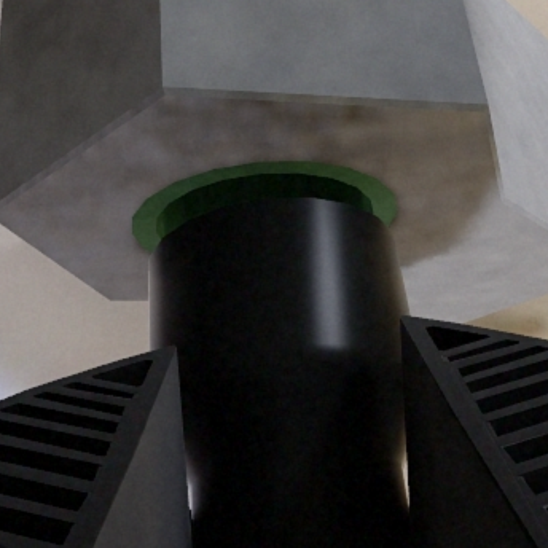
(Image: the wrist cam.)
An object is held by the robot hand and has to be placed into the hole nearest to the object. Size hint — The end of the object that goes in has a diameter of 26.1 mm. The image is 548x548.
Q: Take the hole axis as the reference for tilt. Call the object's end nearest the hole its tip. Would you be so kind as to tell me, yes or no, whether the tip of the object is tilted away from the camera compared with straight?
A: Yes
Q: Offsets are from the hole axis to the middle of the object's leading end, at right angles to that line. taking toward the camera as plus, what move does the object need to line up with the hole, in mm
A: -13.1 mm
